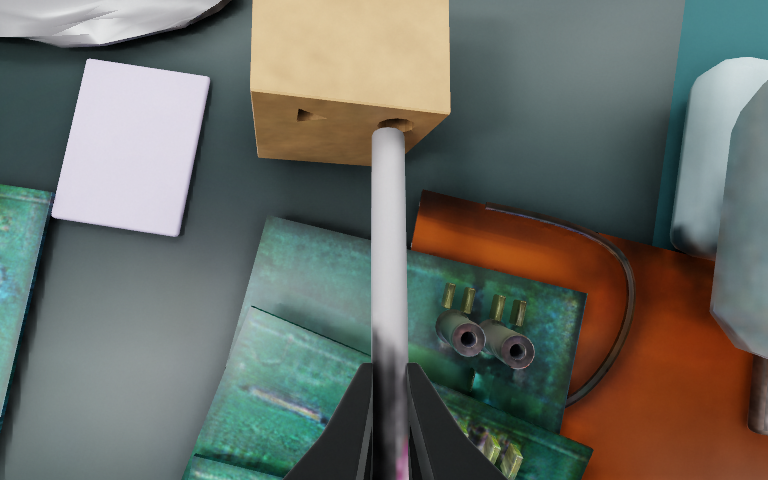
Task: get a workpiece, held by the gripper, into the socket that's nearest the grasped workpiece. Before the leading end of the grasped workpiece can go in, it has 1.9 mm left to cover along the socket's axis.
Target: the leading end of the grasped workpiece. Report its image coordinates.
x=388, y=134
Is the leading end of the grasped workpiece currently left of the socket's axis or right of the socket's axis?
Left
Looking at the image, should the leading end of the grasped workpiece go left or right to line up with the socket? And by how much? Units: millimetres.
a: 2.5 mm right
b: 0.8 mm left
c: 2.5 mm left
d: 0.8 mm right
a
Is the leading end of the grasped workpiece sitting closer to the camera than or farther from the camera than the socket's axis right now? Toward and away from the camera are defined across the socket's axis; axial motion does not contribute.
Farther
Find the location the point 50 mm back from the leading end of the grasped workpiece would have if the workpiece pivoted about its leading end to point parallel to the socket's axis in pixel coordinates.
x=388, y=298
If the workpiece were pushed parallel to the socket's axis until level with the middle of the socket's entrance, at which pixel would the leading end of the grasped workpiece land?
x=388, y=128
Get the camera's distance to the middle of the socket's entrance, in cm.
12.5 cm
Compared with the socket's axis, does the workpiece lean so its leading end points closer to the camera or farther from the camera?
Farther
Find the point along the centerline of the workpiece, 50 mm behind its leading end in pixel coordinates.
x=389, y=298
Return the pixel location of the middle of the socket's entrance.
x=396, y=125
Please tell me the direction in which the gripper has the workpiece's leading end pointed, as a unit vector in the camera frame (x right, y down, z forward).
[0.00, -0.97, 0.23]
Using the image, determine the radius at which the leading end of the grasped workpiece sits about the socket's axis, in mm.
3.1 mm
